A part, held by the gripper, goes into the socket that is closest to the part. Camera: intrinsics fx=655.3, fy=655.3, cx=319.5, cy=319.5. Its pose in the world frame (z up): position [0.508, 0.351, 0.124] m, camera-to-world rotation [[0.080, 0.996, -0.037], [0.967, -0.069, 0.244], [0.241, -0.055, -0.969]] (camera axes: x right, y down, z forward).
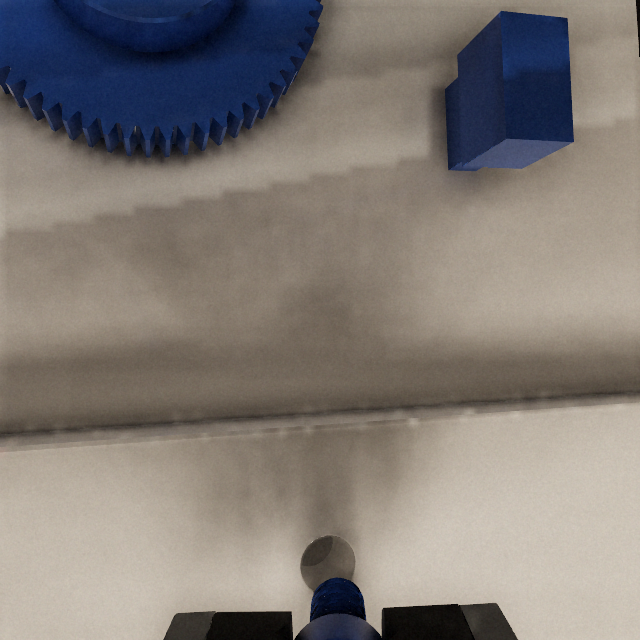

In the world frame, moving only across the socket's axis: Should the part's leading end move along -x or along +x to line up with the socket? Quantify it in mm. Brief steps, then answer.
Move right ≈ -0.6 mm, along [0.08, 1.00, 0.00]
Move toward the bottom of the picture ≈ -4.9 mm, along [1.00, -0.08, 0.00]
x: -0.6 × 0.08 + -4.9 × 1.0 = -4.9 mm
So: 4.9 mm -x
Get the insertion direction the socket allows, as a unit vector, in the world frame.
[0.00, 0.00, -1.00]
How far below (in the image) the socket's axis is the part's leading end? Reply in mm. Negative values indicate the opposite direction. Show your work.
Leading end at [337, 603], socket at [328, 564]
Gap along the axis ≈ 3.3 mm
Pushed straight in, it lands at [332, 595]
Its miss has a component of 31.3 px toward the bottom of the picture
Scale that way ≈ 6.33 px/mm
Offset = 31.3 / 6.33 = 4.9 mm
So: +4.9
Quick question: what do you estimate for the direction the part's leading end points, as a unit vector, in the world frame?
[0.02, 0.26, -0.97]
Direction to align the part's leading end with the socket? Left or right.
Left
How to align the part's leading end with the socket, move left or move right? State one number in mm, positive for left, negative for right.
+0.6
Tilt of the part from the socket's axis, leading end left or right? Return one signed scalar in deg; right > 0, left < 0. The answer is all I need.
+15
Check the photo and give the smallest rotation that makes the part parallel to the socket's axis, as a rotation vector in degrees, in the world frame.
[-15, 1, 0]
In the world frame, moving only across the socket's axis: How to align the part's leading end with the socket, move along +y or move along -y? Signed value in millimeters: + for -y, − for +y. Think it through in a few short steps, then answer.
Move right ≈ -0.6 mm, along [0.08, 1.00, 0.00]
Move toward the bottom of the picture ≈ -4.9 mm, along [1.00, -0.08, 0.00]
y: -0.6 × 1.0 + -4.9 × -0.08 = -0.2 mm
So: +0.2
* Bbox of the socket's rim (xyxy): [301, 536, 354, 593]
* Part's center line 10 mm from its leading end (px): [338, 629]
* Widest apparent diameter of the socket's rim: 58 px
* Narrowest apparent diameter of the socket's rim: 52 px
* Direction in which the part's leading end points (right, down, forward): [0.02, 0.06, 1.00]
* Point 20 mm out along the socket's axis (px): [366, 611]
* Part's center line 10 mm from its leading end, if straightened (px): [356, 628]
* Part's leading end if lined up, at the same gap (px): [333, 571]
